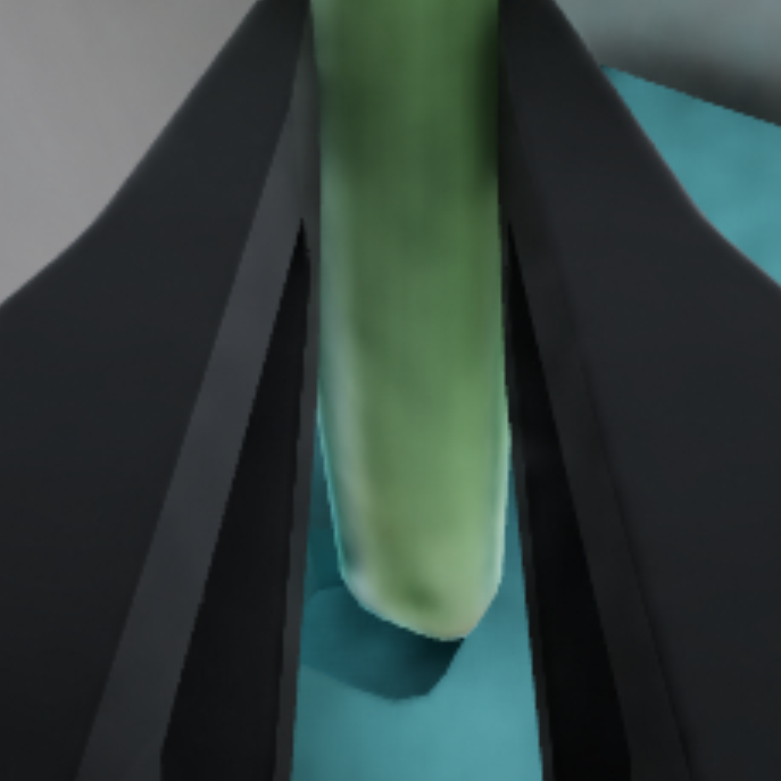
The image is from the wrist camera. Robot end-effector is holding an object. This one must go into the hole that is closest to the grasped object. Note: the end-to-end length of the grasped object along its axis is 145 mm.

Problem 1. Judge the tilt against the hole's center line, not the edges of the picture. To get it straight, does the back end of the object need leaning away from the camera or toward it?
Toward the camera

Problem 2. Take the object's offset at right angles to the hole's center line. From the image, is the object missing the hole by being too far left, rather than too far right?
No

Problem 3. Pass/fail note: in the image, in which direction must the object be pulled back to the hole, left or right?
Left

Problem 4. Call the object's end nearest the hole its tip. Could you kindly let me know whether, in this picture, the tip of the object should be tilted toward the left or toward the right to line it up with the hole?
The tip should be tilted toward the right.

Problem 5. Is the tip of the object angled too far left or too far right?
Too far left
